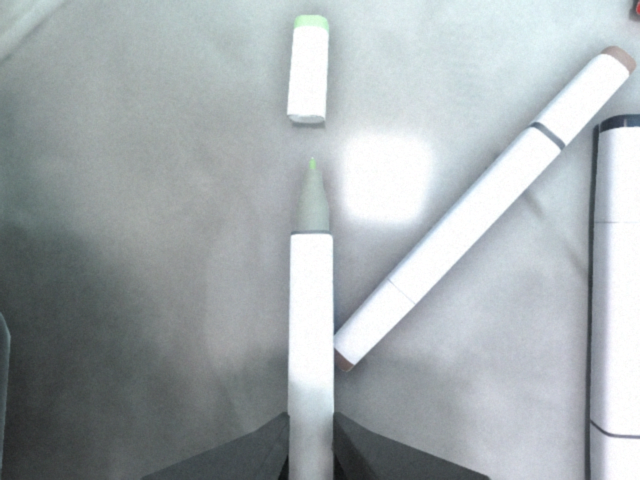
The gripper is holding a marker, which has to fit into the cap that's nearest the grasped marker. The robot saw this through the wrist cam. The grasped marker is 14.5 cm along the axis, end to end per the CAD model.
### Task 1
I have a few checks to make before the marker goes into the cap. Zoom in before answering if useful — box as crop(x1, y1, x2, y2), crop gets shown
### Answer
crop(220, 80, 410, 270)
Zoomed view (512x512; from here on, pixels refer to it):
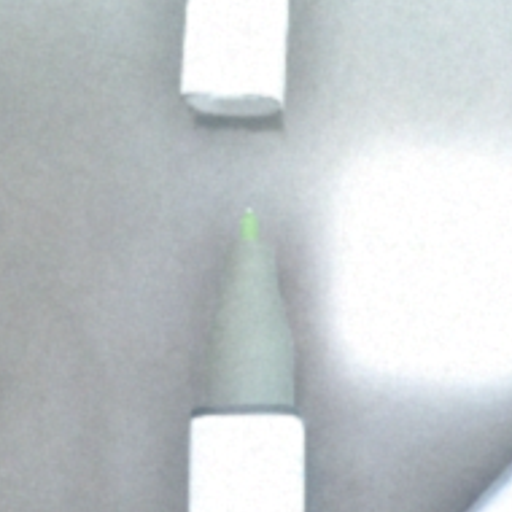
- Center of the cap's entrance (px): (232, 106)
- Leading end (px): (249, 207)
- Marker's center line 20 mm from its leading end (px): (248, 347)
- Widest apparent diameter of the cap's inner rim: 86 px
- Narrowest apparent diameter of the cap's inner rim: 21 px
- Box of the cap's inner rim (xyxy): [189, 95, 275, 117]
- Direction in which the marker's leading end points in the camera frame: [0.00, -0.98, 0.22]
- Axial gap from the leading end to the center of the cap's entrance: 15.9 mm
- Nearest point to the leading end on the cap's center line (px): (226, 216)
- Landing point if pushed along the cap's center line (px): (256, 89)
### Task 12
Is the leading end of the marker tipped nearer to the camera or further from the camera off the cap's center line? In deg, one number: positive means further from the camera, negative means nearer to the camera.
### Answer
16
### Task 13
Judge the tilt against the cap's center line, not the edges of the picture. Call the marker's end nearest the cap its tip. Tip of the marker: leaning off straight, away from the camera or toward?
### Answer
Away
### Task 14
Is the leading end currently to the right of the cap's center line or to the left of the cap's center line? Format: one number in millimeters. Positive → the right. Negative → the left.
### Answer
3.2
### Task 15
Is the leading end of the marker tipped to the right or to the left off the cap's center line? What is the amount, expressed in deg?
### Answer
3 degrees left
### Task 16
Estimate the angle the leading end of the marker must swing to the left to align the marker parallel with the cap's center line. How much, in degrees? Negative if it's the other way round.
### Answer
-3
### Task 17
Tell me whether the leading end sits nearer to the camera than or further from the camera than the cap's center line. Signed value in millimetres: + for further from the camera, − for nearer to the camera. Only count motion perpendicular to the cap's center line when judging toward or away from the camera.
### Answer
-10.4
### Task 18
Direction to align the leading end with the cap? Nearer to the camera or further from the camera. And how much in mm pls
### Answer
10.4 mm further
